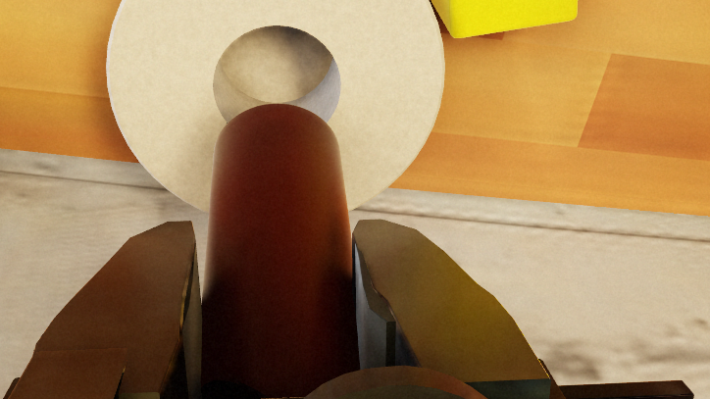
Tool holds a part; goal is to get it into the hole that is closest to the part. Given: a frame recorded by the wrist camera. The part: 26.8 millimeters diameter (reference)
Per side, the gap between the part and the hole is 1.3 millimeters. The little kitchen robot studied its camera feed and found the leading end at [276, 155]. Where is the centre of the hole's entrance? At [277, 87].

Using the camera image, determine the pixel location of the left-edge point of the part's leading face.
[213, 156]
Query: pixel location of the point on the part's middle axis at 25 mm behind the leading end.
[279, 234]
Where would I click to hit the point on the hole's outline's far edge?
[278, 144]
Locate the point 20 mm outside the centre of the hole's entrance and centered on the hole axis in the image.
[277, 126]
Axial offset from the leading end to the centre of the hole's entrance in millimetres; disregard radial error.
20 mm
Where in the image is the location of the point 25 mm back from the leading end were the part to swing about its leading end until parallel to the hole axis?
[277, 219]
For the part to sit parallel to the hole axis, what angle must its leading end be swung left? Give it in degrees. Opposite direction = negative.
0
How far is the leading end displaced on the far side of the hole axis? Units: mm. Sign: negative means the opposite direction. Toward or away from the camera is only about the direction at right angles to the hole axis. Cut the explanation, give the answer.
7
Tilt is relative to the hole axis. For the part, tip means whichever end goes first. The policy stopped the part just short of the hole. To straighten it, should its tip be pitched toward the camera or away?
Its tip should be pitched away from the camera.
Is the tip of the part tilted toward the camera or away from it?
toward
